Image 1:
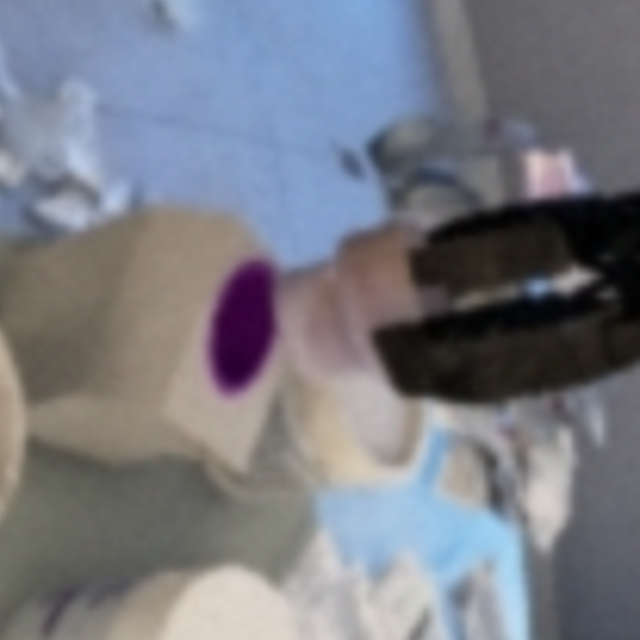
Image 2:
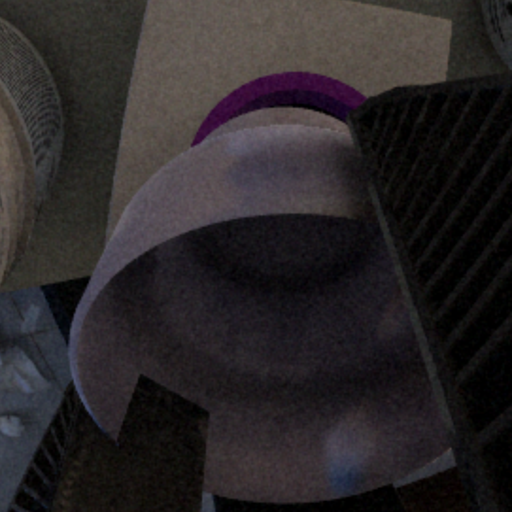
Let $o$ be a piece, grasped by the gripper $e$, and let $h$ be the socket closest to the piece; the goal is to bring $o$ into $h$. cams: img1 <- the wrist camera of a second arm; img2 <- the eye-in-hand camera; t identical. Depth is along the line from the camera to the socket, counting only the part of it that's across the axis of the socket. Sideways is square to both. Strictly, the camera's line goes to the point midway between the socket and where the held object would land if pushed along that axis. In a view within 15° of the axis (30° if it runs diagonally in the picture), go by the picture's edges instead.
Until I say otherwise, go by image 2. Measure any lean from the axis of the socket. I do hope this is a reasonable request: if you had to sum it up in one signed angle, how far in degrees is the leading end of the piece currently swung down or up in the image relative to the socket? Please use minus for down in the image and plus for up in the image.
+28°
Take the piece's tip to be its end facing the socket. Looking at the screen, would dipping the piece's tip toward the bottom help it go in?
Yes
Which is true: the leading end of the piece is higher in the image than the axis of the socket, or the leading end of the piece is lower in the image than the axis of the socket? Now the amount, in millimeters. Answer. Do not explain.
4.5 mm lower
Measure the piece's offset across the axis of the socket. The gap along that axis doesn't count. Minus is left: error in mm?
-3.1 mm
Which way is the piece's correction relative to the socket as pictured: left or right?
Right
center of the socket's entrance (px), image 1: (245, 328)
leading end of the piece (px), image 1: (294, 329)
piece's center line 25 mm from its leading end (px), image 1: (355, 314)
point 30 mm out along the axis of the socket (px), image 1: (314, 344)
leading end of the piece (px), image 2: (283, 201)
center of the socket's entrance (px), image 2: (295, 182)
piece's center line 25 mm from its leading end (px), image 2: (286, 269)
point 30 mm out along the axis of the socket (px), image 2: (299, 181)
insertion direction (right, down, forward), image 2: [-0.07, 0.05, 1.00]
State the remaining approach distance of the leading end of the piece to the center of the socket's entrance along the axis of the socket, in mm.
Can't tell exactly at this size: roughly 9 to 25 mm. A closer look would help.
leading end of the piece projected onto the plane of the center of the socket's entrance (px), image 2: (283, 199)
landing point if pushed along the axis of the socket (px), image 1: (251, 319)
